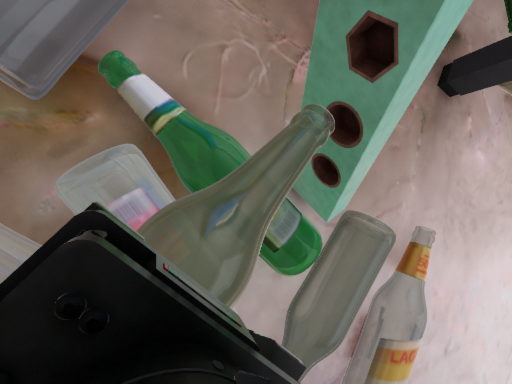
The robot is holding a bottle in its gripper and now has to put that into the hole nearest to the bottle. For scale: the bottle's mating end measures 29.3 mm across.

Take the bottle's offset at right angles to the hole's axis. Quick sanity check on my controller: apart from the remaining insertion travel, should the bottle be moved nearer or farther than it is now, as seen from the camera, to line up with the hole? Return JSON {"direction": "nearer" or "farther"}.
{"direction": "farther"}

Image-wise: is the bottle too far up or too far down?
Too far up

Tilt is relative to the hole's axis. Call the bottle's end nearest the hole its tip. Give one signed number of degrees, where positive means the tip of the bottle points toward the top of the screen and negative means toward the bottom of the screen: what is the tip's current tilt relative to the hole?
16

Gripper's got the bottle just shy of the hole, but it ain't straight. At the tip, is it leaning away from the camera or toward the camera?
Toward

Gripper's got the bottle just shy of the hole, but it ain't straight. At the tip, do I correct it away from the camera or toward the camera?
Away
